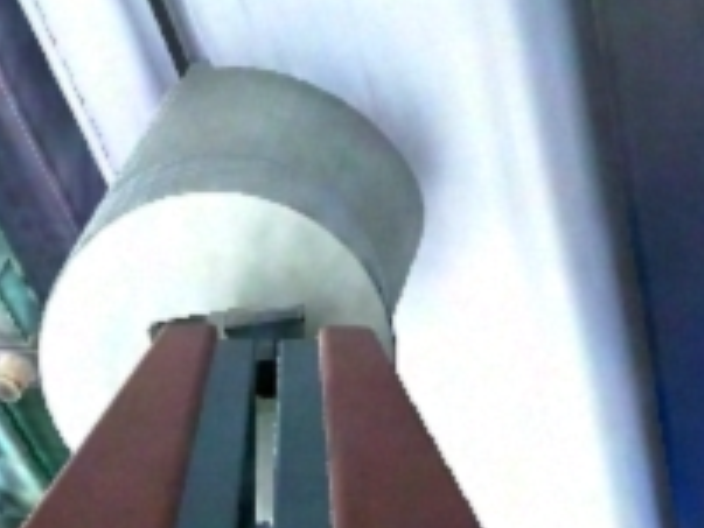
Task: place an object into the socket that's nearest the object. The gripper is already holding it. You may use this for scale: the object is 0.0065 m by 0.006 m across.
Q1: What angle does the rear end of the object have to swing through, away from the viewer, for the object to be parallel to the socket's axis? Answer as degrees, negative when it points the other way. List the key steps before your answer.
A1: Leading end at (269, 340)
10 mm back along its center line: (267, 376)
If it were straight, that would be at (267, 381)
The difference has a component of 4.3 px toward the viewer
At about 12.33 px/mm, that's 4.3 / 12.33 = 0.3 mm
Its rear end leans asin(0.3 / 10) = 2° that way, so its leading end points away from the viewer
Answer: 2
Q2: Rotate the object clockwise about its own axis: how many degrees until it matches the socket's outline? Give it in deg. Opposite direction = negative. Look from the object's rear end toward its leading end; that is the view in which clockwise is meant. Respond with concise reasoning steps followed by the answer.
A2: Across its leading end, its midline runs from (231, 346) to (308, 334)
Matched to the socket, that would run from (231, 347) to (308, 333)
So it's rolled about 1° clockwise
Answer: -1
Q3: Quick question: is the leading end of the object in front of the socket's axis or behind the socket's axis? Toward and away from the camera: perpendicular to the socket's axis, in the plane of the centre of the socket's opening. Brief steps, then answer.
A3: Leading end at (269, 340), socket at (217, 367)
Gap along the axis ≈ 1.1 mm
Pushed straight in, it lands at (269, 336)
Its miss has a component of 36.8 px toward the viewer
Scale that way ≈ 11.27 px/mm
Offset = 36.8 / 11.27 = 3.3 mm
Answer: In front
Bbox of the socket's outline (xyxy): [146, 302, 287, 429]
